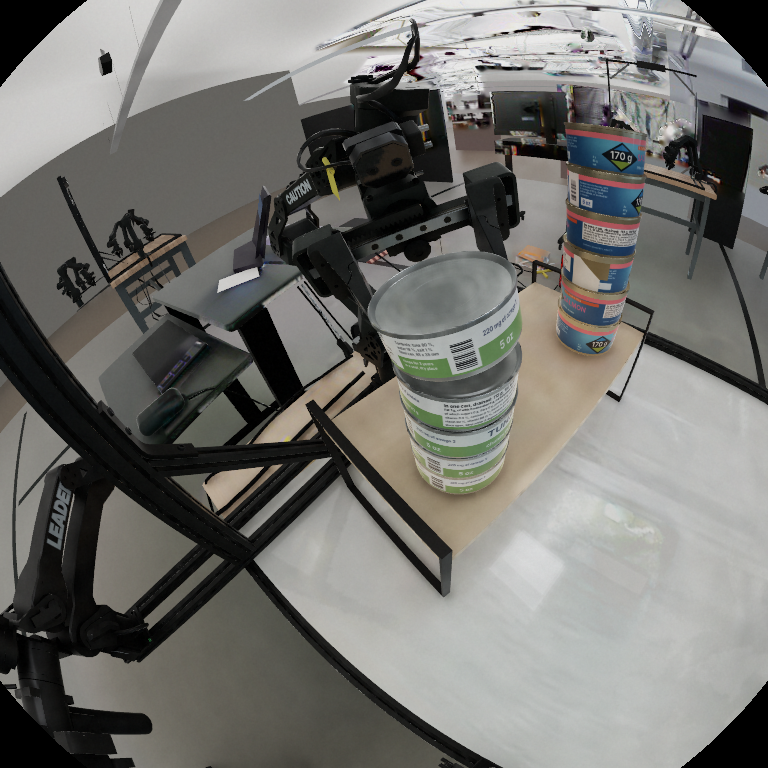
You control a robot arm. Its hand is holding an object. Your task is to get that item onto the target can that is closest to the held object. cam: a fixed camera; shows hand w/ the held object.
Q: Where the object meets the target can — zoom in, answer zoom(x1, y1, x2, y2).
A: zoom(310, 240, 580, 510)
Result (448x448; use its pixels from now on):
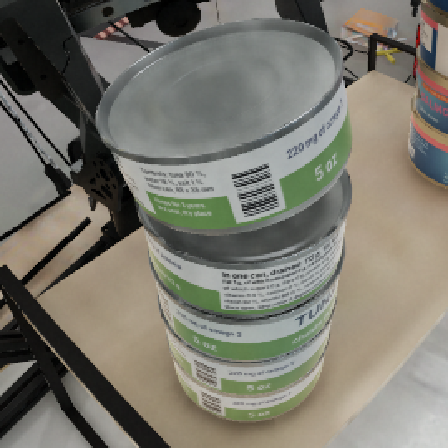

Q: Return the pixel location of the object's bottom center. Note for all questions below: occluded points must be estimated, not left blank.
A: (241, 157)

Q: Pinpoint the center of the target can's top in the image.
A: (243, 182)

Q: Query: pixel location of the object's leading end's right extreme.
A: (348, 135)

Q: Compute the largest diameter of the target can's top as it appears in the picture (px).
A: 217 px

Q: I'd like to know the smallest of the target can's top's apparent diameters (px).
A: 144 px

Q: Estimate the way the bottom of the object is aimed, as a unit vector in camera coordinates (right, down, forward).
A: [0.37, 0.68, 0.63]

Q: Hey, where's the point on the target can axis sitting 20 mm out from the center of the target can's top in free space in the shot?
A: (240, 141)

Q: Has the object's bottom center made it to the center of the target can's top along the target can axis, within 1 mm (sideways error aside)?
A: no

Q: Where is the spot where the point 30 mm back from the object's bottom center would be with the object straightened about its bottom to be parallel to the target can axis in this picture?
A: (235, 86)

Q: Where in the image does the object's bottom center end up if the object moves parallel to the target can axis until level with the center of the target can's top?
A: (243, 190)

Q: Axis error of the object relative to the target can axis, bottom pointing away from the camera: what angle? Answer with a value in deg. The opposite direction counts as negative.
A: -1

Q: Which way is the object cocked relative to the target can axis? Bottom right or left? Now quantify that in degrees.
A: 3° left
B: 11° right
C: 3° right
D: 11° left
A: B

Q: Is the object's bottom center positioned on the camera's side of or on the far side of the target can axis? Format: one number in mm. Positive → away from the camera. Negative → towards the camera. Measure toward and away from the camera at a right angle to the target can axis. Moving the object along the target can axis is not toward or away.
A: -4.4

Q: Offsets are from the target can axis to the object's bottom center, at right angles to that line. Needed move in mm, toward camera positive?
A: -4.4 mm
